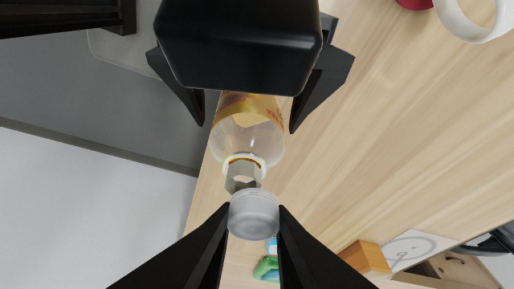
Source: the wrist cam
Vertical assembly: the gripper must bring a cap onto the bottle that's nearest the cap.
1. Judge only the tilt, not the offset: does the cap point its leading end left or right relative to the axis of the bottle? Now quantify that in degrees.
Right, 0.3 deg
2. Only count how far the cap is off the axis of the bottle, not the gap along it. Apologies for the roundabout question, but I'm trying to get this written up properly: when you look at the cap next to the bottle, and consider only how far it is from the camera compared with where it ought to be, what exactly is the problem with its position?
It's too far from the camera
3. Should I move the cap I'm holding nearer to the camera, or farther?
I should move it nearer.
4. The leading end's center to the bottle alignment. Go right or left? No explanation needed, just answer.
Left
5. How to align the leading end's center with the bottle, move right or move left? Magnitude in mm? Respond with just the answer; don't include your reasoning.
Left, 8.1 mm
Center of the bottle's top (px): [242, 186]
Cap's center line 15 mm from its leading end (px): [253, 227]
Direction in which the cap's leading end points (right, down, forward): [0.03, -0.60, 0.80]
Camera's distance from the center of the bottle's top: 11.9 cm
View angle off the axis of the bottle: 49.7 deg
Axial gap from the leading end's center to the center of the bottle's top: 9.2 mm
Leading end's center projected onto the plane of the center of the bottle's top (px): [254, 191]
